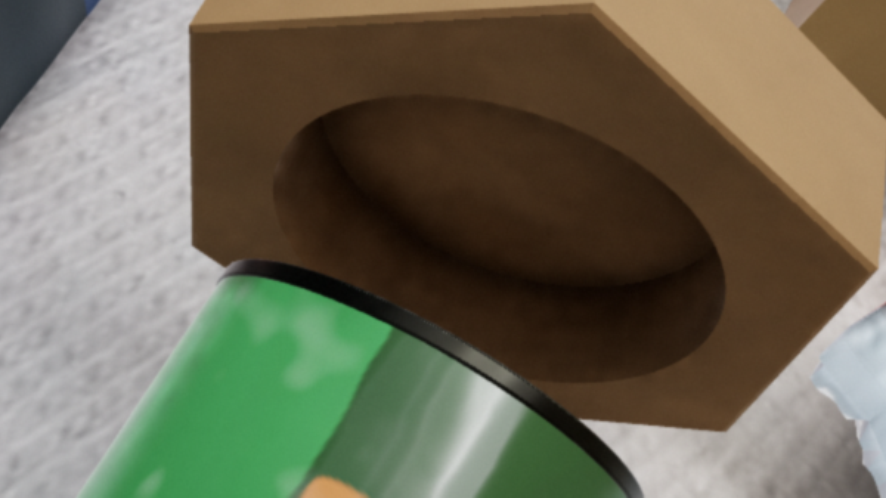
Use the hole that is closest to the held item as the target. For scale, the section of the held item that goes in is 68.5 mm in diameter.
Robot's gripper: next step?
Tilt the held item's tail end 11.1 degrees to the right and 12.3 degrees nearer to the camera, pivoting on its leading end. Shift the held item 2.4 mm to the right and 2.4 mm further from the camera. Then push it straight in.
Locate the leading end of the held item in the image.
x=429, y=397
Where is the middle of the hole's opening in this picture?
x=492, y=258
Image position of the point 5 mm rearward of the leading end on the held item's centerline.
x=411, y=427
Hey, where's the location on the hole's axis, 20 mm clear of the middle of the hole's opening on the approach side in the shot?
x=457, y=365
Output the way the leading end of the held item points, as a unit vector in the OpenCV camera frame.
[0.46, -0.78, 0.42]
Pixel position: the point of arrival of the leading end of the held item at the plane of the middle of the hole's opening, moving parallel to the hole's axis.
x=480, y=246
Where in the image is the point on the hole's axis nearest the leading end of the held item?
x=442, y=409
